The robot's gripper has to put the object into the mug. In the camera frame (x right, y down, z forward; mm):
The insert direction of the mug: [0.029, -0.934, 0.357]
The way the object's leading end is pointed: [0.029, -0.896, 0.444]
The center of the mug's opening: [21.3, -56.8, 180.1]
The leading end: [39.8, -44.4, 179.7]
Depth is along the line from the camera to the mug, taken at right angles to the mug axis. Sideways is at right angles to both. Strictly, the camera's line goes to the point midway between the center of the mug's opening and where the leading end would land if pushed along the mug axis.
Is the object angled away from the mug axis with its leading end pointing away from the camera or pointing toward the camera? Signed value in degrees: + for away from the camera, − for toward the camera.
5
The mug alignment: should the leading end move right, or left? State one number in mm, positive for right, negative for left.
-17.8
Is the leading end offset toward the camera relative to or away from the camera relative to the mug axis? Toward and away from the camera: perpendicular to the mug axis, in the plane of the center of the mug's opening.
away
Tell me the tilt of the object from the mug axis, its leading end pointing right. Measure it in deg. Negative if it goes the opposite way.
-1
